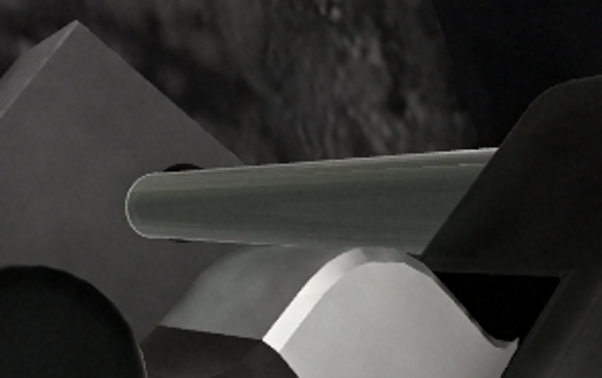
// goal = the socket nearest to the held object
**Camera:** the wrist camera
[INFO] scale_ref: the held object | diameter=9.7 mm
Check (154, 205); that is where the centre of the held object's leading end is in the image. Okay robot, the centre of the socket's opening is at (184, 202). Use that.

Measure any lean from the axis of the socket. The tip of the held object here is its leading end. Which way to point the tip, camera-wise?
Away from the camera.

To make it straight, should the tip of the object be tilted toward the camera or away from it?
The tip should be tilted 4° away from the camera.

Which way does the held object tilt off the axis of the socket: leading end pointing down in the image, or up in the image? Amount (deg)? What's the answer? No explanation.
0 deg

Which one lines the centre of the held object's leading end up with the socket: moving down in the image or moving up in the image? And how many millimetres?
Up, 0.4 mm

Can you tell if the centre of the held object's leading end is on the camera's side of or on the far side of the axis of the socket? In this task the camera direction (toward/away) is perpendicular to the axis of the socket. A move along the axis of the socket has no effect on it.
Camera's side
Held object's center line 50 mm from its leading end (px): (294, 204)
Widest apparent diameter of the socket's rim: 79 px
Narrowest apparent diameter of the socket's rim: 71 px
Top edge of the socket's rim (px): (184, 163)
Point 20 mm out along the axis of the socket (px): (224, 202)
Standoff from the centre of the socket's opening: 2.2 mm
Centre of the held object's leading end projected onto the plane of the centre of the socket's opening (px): (150, 205)
